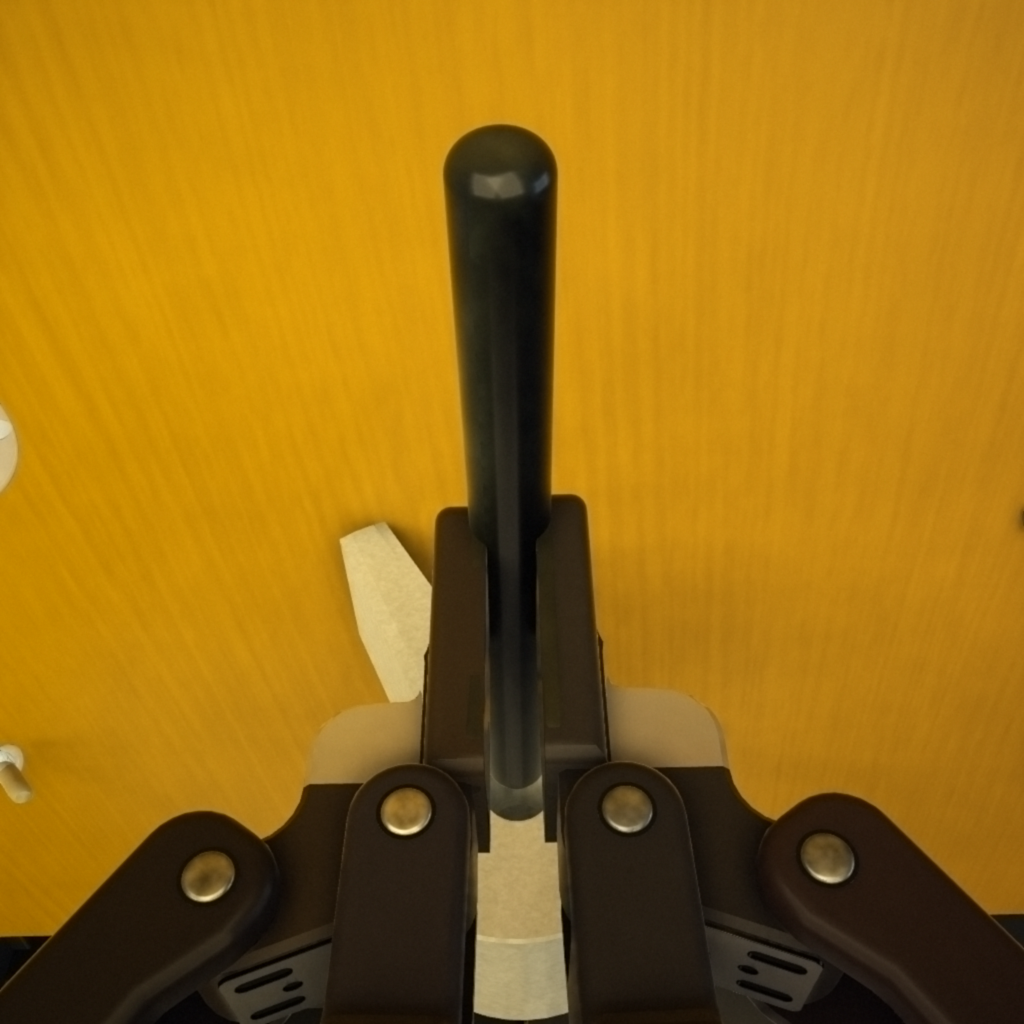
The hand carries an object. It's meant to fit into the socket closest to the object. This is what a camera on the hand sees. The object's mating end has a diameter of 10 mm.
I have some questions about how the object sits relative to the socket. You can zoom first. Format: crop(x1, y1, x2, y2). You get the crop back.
crop(320, 580, 710, 970)
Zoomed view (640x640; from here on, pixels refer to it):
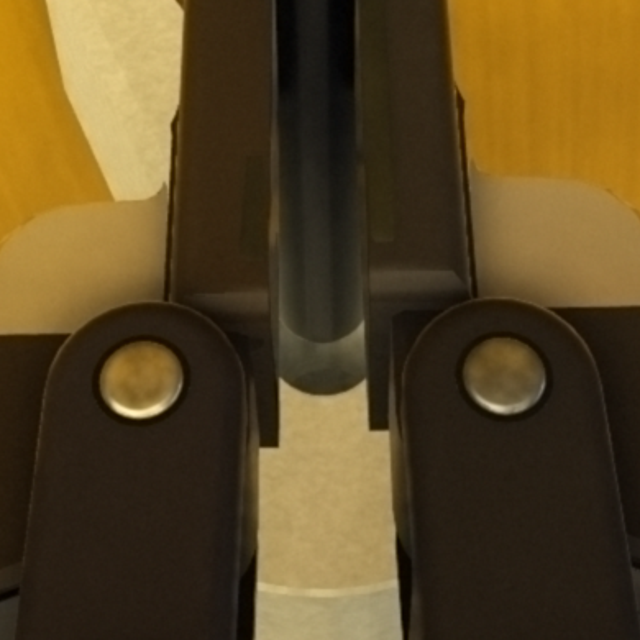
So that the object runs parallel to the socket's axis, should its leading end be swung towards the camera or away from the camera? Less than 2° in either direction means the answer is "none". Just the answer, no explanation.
Towards
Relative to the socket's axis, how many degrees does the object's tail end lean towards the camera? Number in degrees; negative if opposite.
6
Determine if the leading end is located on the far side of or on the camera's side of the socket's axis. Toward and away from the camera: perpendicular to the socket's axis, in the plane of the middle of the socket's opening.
Camera's side
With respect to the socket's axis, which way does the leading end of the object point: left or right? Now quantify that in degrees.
Left, 1°
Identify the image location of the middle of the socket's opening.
[323, 345]
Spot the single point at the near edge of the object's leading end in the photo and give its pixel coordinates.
[324, 349]
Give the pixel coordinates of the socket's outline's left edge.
[268, 348]
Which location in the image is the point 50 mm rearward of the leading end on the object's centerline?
[316, 51]
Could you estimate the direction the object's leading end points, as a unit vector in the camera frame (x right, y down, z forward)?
[0.01, 0.61, 0.79]
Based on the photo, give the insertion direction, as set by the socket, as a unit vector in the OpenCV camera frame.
[0.03, 0.69, 0.72]
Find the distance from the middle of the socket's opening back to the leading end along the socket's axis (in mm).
23 mm
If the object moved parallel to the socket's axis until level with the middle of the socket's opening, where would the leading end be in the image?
[328, 412]
